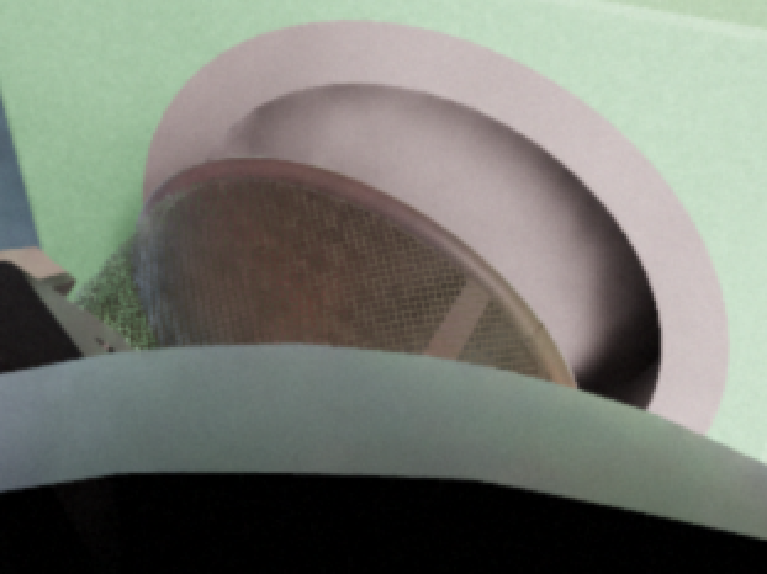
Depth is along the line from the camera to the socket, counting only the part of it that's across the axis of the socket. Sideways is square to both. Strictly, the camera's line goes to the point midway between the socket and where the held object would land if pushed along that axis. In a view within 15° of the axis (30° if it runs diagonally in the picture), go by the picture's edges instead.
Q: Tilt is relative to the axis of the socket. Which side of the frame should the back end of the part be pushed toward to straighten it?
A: Right

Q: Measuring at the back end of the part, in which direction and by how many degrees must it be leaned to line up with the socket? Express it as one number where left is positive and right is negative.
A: -2°

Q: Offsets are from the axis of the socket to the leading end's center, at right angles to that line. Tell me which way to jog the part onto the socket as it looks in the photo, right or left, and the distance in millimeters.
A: Right, 4 millimeters

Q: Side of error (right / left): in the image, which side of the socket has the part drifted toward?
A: Left

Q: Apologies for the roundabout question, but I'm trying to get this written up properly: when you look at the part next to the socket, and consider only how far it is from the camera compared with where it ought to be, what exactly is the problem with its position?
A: It's too far from the camera

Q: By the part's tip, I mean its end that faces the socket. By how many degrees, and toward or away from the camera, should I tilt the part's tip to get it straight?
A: 7 degrees, away from the camera.

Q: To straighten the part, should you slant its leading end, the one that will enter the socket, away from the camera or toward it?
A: away

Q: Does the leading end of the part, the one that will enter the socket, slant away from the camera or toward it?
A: toward
